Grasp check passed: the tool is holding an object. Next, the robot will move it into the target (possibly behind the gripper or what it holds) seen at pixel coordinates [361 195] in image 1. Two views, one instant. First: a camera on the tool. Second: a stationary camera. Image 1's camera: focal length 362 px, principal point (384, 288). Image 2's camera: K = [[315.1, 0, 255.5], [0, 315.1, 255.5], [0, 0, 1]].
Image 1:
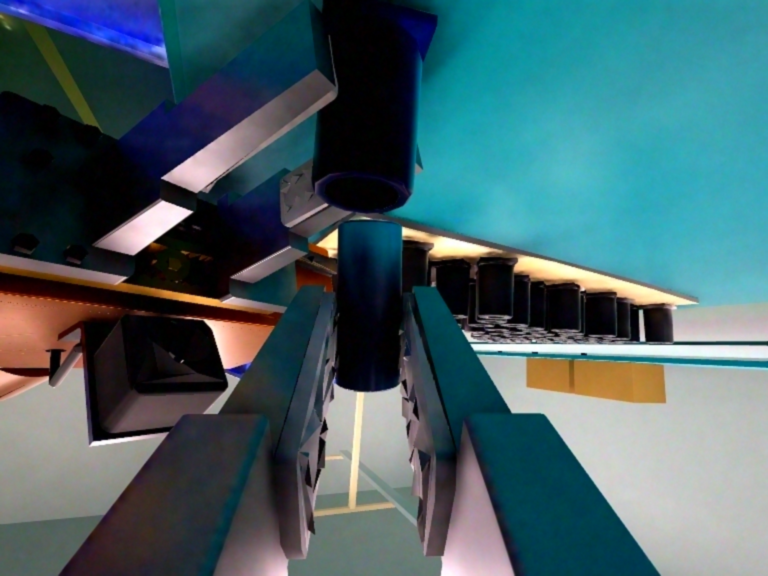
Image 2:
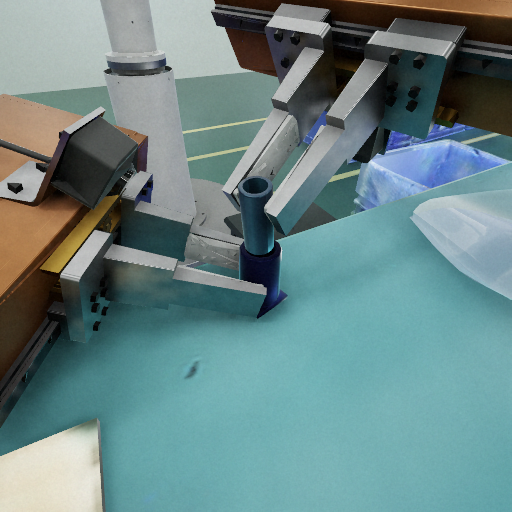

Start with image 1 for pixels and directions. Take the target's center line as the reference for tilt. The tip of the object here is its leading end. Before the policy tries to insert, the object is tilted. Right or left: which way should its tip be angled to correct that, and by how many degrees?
Right, 4 degrees
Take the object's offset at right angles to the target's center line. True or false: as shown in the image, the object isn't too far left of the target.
True
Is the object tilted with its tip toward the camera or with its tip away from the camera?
It's tilted 10° with its tip toward the camera.
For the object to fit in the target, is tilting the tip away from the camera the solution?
Yes
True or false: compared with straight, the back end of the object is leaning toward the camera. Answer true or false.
false
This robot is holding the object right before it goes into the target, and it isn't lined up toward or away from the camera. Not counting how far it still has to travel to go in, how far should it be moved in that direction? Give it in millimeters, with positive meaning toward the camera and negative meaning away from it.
+3 mm
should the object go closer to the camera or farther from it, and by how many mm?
closer to the camera, 3 mm
